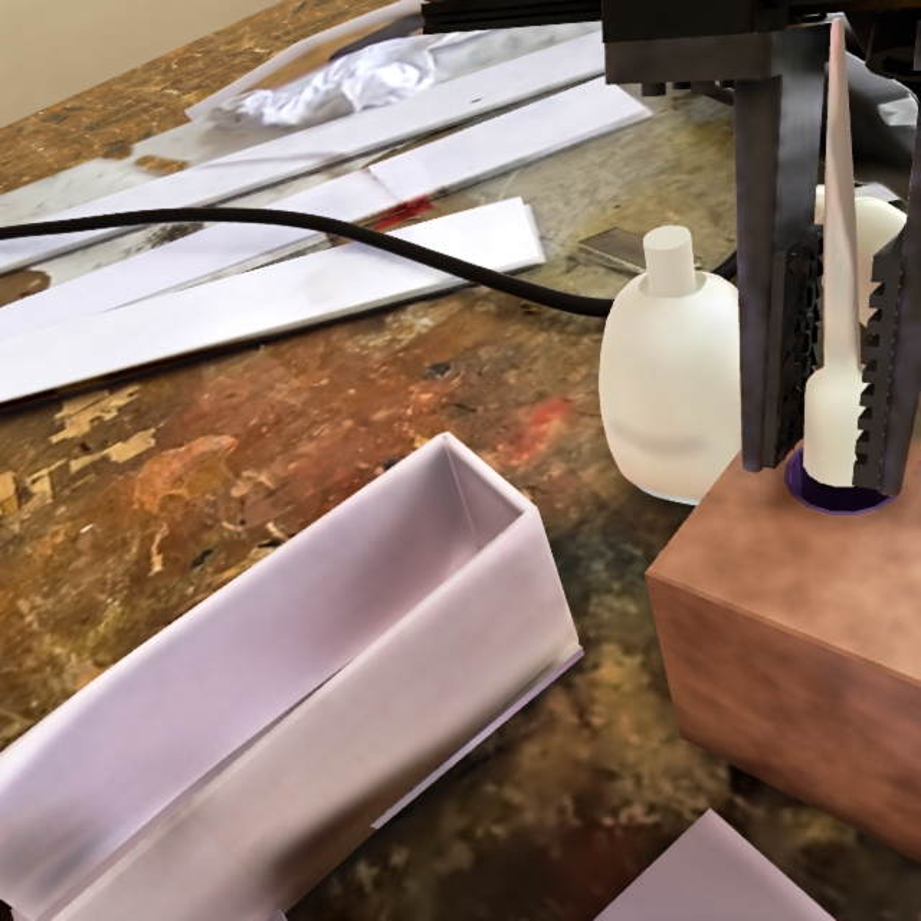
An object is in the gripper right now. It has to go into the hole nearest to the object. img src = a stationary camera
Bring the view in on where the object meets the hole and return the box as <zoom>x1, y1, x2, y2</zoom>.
<zoom>531, 230, 921, 620</zoom>
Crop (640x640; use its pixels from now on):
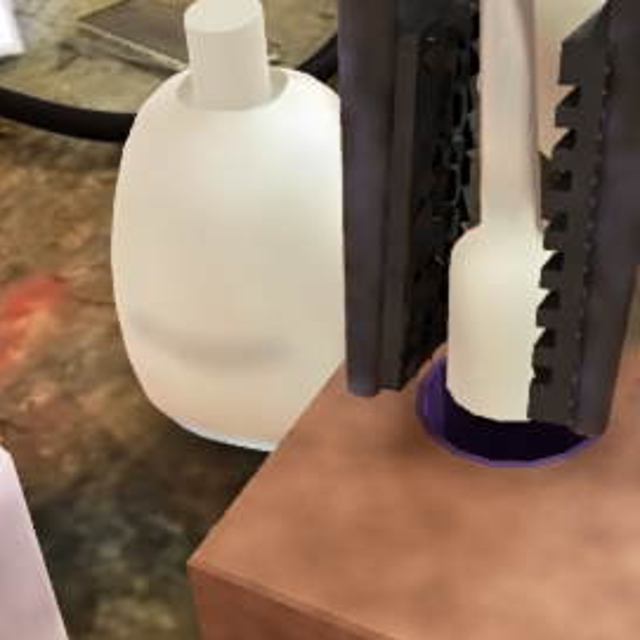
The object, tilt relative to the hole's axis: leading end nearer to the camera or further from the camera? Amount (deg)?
5° nearer
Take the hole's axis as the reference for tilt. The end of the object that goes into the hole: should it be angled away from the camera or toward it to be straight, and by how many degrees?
Away from the camera, 5°
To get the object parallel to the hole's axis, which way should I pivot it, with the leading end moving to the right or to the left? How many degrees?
0°
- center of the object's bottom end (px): (514, 379)
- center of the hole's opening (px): (513, 399)
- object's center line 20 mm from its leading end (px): (512, 231)
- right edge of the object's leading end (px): (585, 379)
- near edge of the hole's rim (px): (514, 462)
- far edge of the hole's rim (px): (512, 340)
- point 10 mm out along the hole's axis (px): (512, 334)
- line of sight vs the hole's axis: 45°
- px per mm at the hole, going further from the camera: 6.3
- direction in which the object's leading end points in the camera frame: [0.24, 0.77, 0.59]
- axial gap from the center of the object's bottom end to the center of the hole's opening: 3.1 mm
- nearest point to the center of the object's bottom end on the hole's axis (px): (513, 379)
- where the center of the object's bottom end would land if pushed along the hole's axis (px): (515, 399)
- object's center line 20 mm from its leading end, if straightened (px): (513, 241)
